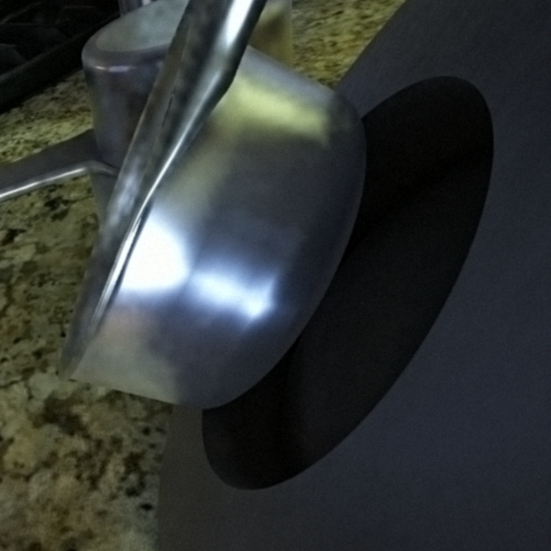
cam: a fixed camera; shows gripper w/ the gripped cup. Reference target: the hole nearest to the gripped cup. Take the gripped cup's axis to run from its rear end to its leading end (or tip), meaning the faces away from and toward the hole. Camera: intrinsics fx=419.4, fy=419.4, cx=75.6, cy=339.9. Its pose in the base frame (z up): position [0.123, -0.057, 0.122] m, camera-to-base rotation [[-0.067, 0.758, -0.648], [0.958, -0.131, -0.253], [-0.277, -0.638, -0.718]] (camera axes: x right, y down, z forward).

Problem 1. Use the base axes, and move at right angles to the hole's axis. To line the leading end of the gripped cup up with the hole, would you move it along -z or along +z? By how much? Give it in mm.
+z, 3.2 mm
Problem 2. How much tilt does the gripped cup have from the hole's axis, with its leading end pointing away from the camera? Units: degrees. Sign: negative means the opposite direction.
+7
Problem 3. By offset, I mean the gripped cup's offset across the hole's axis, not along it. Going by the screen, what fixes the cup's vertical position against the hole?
Bring it lower
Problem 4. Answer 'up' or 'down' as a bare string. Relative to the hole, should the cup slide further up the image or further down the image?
down
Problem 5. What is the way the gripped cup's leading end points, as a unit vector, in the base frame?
[0.12, 0.84, -0.52]
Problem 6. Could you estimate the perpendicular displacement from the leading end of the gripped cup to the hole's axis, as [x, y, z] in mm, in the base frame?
[7.8, -0.5, 3.2]
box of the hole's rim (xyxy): [202, 75, 492, 489]
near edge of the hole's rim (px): (416, 351)
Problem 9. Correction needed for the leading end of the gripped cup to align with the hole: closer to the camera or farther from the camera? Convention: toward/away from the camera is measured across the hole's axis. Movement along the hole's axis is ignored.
closer
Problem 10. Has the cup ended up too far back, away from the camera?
Yes
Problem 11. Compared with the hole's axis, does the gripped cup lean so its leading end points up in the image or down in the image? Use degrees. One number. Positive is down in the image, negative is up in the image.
-1
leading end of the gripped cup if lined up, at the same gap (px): (254, 282)
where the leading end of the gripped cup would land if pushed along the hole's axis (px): (281, 278)
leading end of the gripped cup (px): (248, 265)
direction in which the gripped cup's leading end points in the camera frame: [0.95, 0.32, 0.08]
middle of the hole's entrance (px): (291, 296)
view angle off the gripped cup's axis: 68 degrees
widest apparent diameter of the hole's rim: 469 px
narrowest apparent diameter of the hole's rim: 188 px
